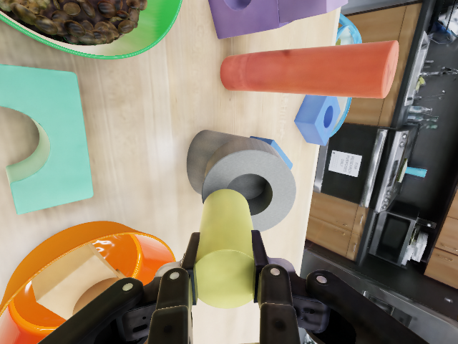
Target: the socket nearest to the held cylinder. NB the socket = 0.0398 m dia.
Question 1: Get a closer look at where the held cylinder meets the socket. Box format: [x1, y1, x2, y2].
[150, 130, 330, 310]
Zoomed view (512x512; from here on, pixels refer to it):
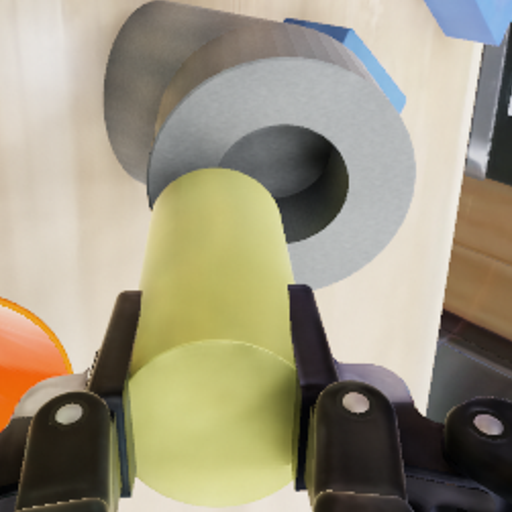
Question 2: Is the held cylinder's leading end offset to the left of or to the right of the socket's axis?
left
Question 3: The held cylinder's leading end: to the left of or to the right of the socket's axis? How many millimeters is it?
left, 20 mm
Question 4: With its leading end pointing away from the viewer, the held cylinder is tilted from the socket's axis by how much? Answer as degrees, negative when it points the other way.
3
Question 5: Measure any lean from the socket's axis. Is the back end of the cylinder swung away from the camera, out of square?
No
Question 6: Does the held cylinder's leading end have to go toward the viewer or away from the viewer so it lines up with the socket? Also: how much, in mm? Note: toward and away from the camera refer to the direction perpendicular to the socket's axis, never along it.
toward, 8 mm
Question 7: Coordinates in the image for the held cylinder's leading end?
(215, 227)
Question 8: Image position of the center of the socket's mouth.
(281, 186)
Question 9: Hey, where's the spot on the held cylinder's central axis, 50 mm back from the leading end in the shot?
(215, 340)
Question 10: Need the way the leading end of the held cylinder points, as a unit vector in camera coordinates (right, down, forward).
[-0.01, -0.34, 0.94]
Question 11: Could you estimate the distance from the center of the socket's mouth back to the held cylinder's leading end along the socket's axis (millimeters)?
6 mm
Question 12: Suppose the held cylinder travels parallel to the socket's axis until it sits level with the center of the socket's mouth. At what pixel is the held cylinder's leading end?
(215, 217)
